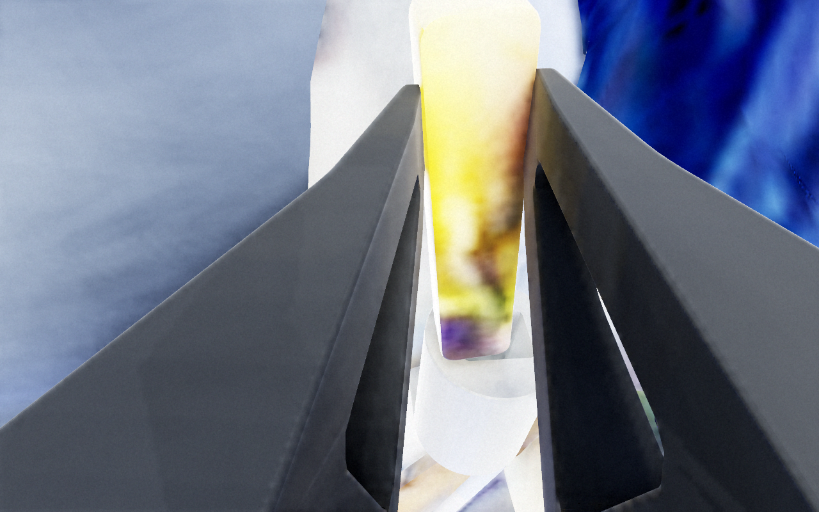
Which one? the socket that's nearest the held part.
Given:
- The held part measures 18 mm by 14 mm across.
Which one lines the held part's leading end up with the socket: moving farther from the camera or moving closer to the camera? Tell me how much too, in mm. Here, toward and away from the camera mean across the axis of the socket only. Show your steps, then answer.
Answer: Leading end at [470, 337], socket at [494, 335]
Gap along the axis ≈ 4.2 mm
Pushed straight in, it lands at [468, 346]
Its miss has a component of 18.0 px closer to the camera
Scale that way ≈ 2.93 px/mm
Offset = 18.0 / 2.93 = 6.1 mm
So: farther, 6.1 mm
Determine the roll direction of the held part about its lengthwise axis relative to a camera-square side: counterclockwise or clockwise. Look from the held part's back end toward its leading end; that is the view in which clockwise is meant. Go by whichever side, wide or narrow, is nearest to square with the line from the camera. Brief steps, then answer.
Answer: Across its leading end, its midline runs from [441, 341] to [500, 333]
Square to the camera, that would run from [440, 336] to [501, 338]
So it's rolled about 11° counterclockwise
So: counterclockwise
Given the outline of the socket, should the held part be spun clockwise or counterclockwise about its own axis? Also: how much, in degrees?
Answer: clockwise, 1 degree
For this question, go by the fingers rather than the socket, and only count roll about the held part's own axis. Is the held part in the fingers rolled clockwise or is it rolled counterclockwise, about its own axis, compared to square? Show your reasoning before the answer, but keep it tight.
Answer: Across its leading end, its midline runs from [441, 341] to [500, 333]
Square in the fingers, that would run from [440, 337] to [501, 337]
So it's rolled about 11° counterclockwise
So: counterclockwise
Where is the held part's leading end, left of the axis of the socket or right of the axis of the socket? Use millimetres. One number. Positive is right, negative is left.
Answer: -5.9
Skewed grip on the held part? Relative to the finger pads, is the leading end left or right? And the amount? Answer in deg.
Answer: right, 2 degrees
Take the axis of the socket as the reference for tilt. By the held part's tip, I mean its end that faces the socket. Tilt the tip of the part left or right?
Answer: Left
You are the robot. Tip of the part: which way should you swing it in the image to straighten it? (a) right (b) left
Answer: b
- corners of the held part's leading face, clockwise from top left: [437, 321], [494, 313], [507, 355], [445, 363]
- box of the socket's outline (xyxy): [455, 311, 536, 361]
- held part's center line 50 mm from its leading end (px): [471, 188]
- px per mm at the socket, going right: 3.6
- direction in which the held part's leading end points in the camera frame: [0.09, 0.71, 0.70]
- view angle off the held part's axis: 36 degrees
